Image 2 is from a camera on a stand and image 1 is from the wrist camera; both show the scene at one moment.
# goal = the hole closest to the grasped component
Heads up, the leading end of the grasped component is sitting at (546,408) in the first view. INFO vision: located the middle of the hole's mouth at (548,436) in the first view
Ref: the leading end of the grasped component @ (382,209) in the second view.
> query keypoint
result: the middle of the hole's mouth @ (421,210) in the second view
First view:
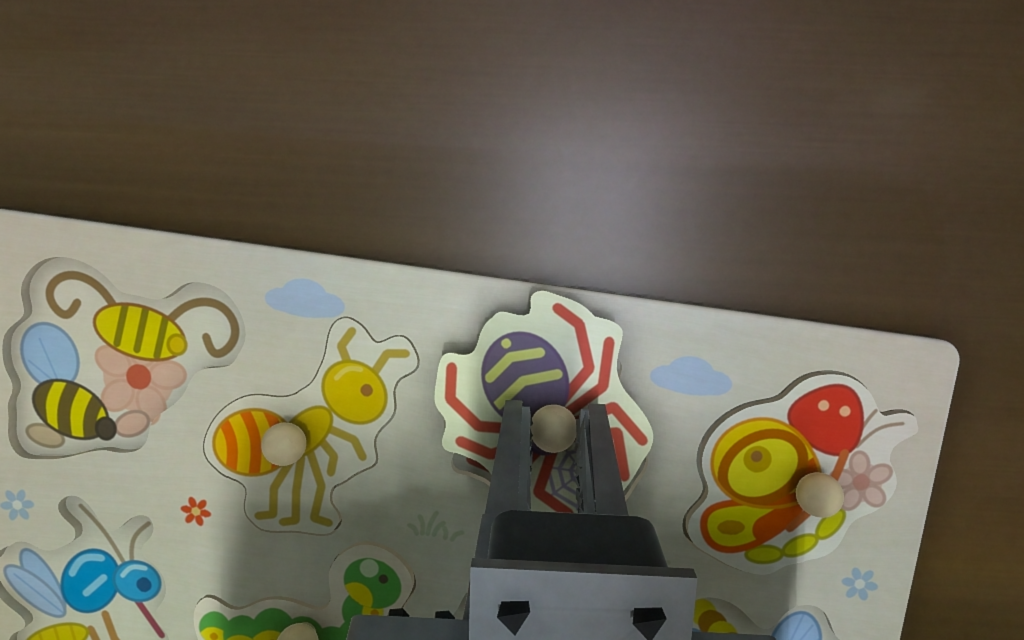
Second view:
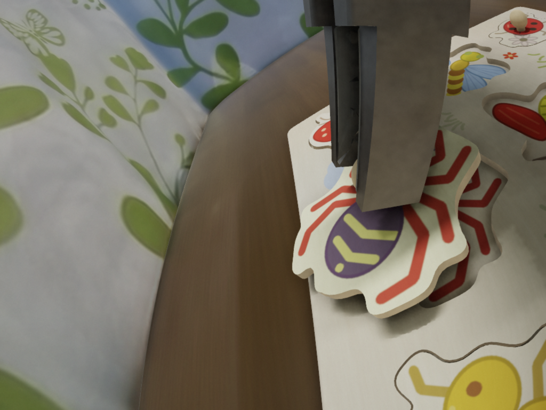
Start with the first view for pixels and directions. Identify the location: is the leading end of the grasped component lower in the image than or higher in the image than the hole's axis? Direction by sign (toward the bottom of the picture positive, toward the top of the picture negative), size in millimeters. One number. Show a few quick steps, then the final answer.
Leading end at (546,408), hole at (548,436)
Gap along the axis ≈ 12.2 mm
Pushed straight in, it lands at (545,398)
Its miss has a component of 37.8 px toward the top of the picture
Scale that way ≈ 3.25 px/mm
Offset = 37.8 / 3.25 = 11.6 mm
=> -11.6
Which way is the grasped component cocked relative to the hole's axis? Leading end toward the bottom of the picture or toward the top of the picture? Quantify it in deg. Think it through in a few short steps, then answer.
Leading end at (546,408)
10 mm back along its center line: (547,413)
If it were straight, that would be at (546,417)
The difference has a component of 4.5 px toward the top of the picture
At about 3.67 px/mm, that's 4.5 / 3.67 = 1.2 mm
Its tail end leans asin(1.2 / 10) = 7° that way, so its leading end points toward the bottom of the picture
=> down, 7°
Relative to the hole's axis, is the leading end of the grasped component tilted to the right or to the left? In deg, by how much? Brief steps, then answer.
Leading end at (546,408)
10 mm back along its center line: (547,413)
If it were straight, that would be at (546,417)
The difference has a component of 0.9 px to the right
At about 3.76 px/mm, that's 0.9 / 3.76 = 0.2 mm
Its tail end leans asin(0.2 / 10) = 1° that way, so its leading end points to the left
=> left, 1°
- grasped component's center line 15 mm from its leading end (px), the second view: (357,177)
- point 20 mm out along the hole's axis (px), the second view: (405,167)
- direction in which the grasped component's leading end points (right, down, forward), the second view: [0.68, 0.56, 0.48]
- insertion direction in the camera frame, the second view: [0.58, 0.61, 0.53]
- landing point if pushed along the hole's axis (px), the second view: (394,231)
